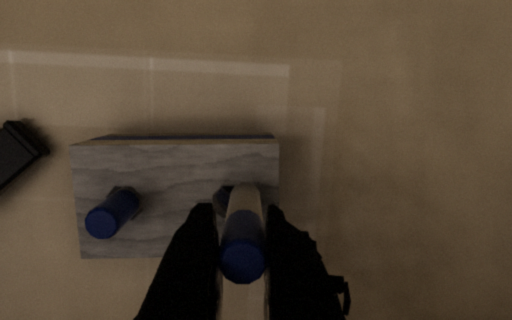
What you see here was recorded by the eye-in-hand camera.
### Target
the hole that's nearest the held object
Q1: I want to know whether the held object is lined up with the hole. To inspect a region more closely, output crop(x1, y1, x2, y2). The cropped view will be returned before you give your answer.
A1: crop(190, 140, 300, 250)
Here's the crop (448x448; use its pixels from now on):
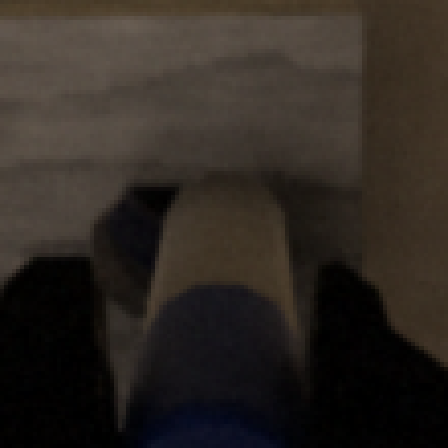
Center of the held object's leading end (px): (224, 228)
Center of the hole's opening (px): (164, 252)
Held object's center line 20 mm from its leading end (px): (221, 317)
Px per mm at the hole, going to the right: 13.3
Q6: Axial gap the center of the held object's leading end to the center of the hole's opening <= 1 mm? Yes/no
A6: Yes
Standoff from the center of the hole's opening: 0.3 mm
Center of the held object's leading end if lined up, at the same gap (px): (164, 253)
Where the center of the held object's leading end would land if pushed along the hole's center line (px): (224, 226)
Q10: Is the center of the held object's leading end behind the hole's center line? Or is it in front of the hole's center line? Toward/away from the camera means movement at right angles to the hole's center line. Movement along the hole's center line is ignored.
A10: In front
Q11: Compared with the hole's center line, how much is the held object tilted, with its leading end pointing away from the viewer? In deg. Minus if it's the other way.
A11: 1
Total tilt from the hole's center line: 1°
